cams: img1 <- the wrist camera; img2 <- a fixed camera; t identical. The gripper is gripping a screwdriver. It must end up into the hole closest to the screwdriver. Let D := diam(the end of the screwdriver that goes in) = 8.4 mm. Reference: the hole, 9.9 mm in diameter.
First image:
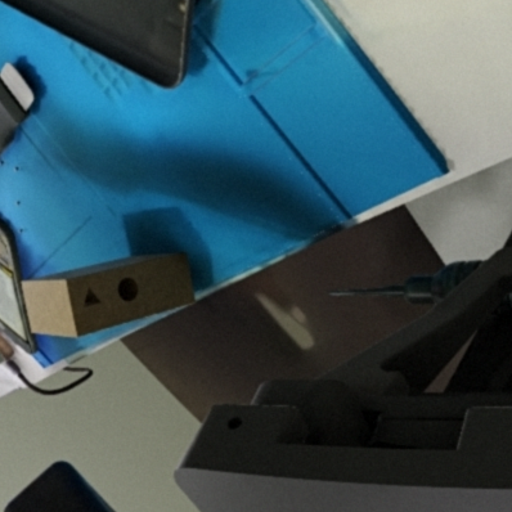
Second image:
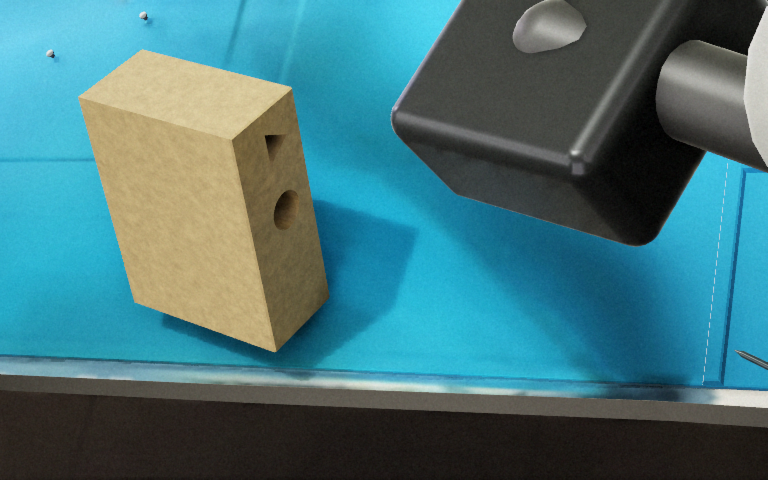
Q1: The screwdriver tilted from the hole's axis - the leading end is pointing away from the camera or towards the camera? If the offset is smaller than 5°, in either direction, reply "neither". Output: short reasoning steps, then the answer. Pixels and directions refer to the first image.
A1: If it were straight, the screwdriver would be seen about 48° from end-on
It's seen about 58° from end-on
Its rear end leans 58 - 48 = 10° away from the camera, so its leading end points towards the camera
Answer: Towards
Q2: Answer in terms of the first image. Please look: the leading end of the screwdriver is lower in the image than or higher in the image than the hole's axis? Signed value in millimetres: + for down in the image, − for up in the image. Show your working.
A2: Leading end at [327, 293], hole at [128, 289]
Gap along the axis ≈ 113.3 mm
Pushed straight in, it lands at [127, 294]
Its miss has a component of 5.5 px down in the image
Scale that way ≈ 2.42 px/mm
Offset = 5.5 / 2.42 = 2.3 mm
Answer: 2.3
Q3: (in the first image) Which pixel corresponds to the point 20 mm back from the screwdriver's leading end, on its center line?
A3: [386, 291]
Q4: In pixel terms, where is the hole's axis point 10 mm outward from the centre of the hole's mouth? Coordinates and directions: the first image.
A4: [140, 289]
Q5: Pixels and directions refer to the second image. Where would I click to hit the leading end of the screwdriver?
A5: [734, 349]
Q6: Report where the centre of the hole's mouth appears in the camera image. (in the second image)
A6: [286, 210]
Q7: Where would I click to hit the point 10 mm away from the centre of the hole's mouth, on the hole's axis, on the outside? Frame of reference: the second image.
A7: [321, 220]
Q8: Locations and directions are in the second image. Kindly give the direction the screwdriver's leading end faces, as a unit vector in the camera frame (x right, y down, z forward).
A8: [-0.82, -0.41, 0.40]
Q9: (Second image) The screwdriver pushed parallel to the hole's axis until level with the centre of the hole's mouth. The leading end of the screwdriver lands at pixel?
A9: [280, 212]
